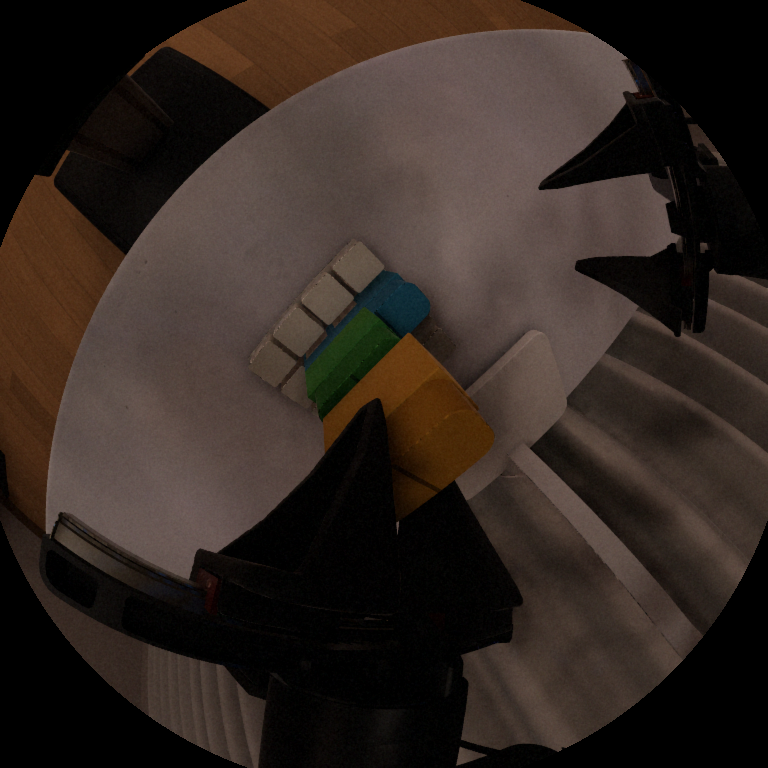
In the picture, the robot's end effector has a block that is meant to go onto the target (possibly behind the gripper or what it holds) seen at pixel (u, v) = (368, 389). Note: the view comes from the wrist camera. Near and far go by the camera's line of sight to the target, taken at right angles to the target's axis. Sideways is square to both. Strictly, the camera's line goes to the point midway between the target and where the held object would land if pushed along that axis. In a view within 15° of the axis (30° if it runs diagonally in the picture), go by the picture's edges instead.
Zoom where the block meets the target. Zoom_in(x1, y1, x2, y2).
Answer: zoom_in(280, 310, 490, 520)
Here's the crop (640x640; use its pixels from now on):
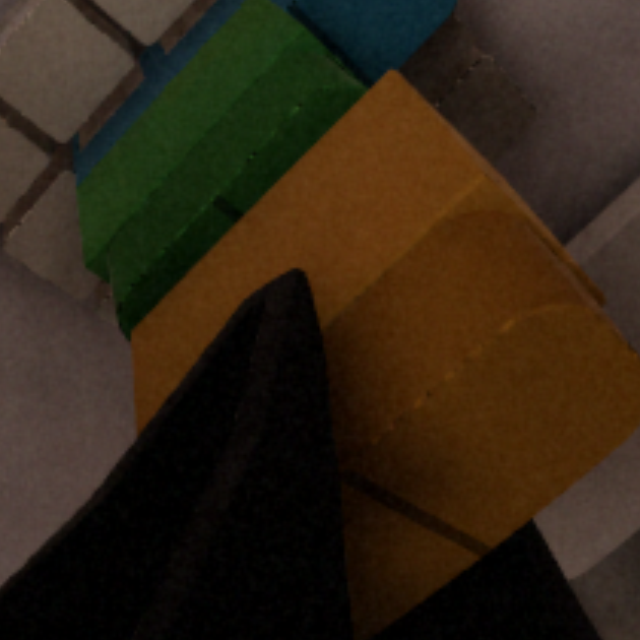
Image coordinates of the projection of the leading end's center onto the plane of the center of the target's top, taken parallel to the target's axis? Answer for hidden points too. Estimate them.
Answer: (304, 238)
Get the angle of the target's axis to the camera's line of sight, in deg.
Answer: 30.8
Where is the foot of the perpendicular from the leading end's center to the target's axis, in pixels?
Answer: (281, 261)
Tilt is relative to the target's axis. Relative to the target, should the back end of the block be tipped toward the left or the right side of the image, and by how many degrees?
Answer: Toward the right side, 5.7 degrees
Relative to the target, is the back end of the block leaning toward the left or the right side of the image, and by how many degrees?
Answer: Toward the left side, 5.7 degrees
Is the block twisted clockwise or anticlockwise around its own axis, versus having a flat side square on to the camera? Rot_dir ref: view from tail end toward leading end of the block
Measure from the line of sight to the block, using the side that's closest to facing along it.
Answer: anticlockwise
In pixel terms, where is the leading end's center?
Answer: (316, 256)
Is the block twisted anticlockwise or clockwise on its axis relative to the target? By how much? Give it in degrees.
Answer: 1.4 degrees anticlockwise
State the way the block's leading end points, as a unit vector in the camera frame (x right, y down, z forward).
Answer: [-0.20, -0.48, 0.85]
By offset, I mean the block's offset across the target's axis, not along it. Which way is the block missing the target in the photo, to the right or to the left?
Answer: It's missing it to the right.
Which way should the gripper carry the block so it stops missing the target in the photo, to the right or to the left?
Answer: It should carry it to the left.
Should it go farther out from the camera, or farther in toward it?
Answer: Farther in toward the camera, 2.7 mm.
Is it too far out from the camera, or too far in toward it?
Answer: Too far out from the camera, 2.7 mm.
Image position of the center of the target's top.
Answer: (271, 243)
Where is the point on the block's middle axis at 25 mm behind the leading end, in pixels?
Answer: (352, 347)
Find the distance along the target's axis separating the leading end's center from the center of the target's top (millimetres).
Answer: 6.8
